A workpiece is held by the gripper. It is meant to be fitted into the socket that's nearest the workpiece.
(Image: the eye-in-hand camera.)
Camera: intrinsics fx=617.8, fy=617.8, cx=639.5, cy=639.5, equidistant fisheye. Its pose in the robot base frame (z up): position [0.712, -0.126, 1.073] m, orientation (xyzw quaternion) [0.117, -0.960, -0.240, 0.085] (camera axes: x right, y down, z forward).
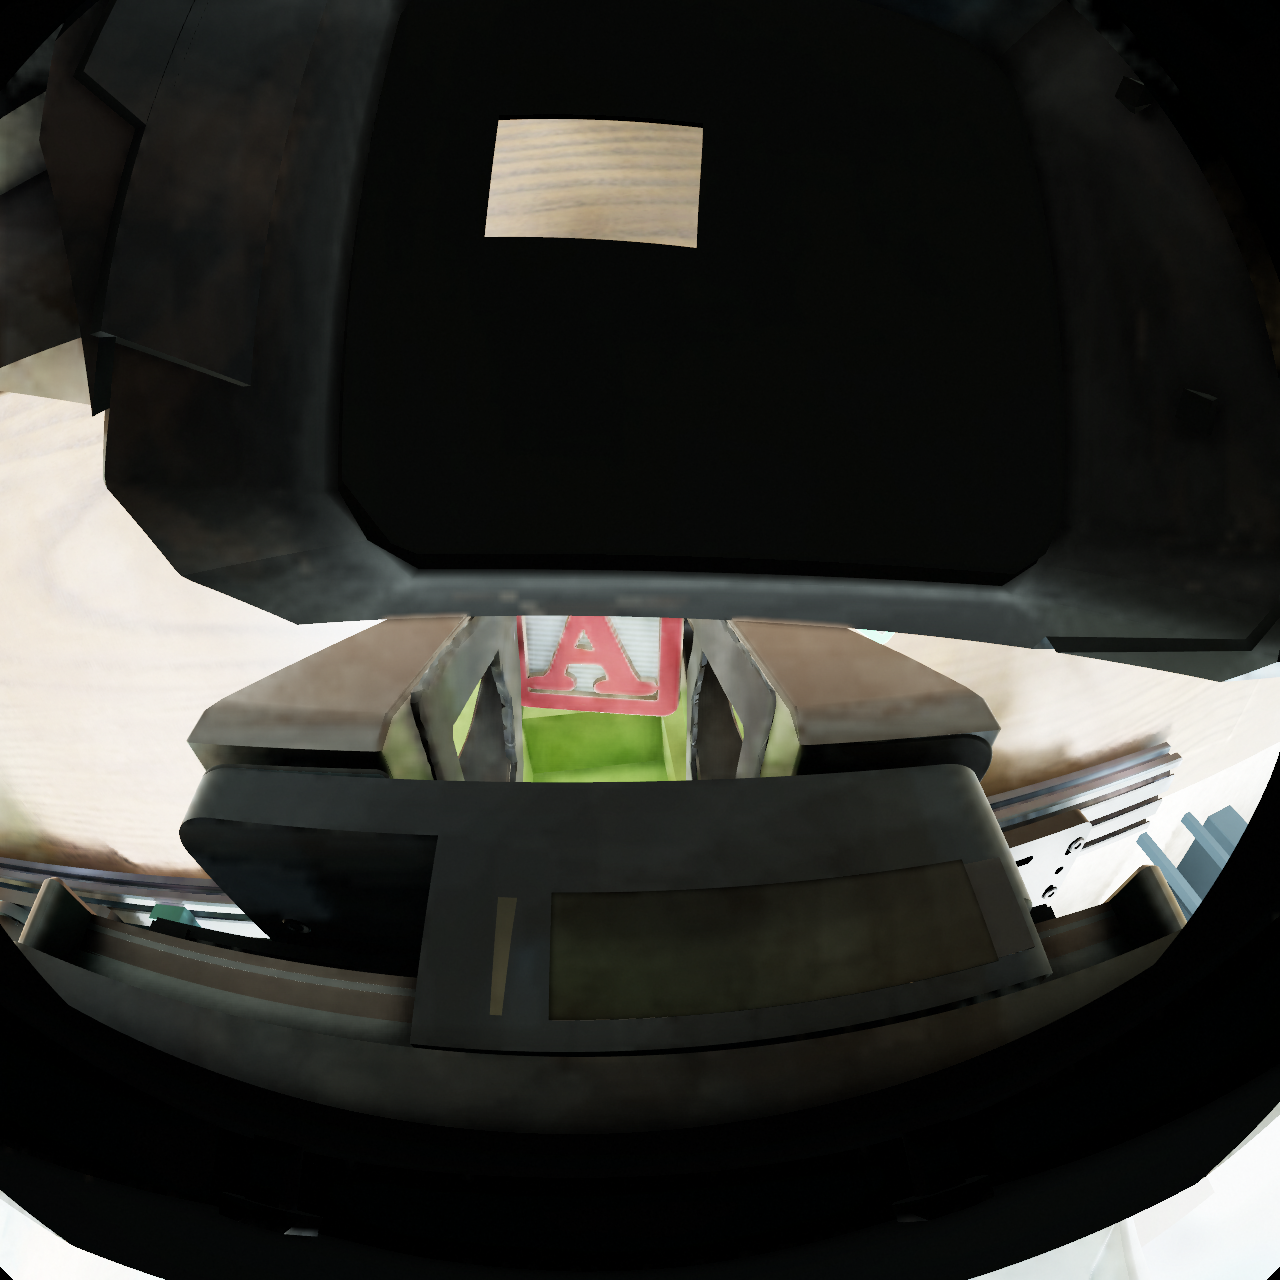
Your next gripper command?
Tilt the workpiece's rear end 5° left, pivoting on its leading end. Turn it 10° counterclockwise, as seen from its rear end. Shift the workpiece 5.3 mm left and 2.3 mm away from the camera. Then push it straight in.
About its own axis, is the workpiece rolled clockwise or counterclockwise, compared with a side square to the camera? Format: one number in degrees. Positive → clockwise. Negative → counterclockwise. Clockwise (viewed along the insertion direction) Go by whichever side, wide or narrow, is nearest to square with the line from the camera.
+8
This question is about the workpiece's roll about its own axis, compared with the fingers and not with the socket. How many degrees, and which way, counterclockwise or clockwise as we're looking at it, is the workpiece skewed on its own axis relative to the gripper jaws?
8 degrees clockwise
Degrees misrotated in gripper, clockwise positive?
+8°
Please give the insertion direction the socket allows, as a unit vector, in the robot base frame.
[-0.34, 0.94, 0.00]
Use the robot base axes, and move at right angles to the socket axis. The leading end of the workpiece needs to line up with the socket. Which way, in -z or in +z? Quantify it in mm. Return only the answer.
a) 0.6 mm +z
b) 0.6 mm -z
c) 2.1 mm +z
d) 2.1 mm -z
d
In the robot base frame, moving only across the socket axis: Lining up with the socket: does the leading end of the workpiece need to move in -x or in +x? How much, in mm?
5.1 mm +x
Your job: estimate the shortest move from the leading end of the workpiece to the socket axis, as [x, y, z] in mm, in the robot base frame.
[5.1, 1.8, -2.1]
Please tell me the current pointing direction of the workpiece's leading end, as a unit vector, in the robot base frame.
[-0.25, 0.97, -0.01]
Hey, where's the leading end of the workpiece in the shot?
(605, 667)
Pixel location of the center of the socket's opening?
(591, 757)
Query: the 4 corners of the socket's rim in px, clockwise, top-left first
(520, 719), (660, 703), (680, 803), (509, 821)
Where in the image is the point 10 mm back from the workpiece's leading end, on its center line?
(604, 622)
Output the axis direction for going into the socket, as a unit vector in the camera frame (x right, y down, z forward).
[0.08, 0.87, 0.49]
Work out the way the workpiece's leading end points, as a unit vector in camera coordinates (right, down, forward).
[-0.01, 0.87, 0.49]
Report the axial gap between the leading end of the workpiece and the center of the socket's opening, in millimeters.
23.9
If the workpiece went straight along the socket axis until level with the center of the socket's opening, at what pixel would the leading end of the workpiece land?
(617, 760)
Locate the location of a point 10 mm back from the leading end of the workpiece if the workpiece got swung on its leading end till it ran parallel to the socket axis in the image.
(599, 622)
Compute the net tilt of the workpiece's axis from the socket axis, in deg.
5
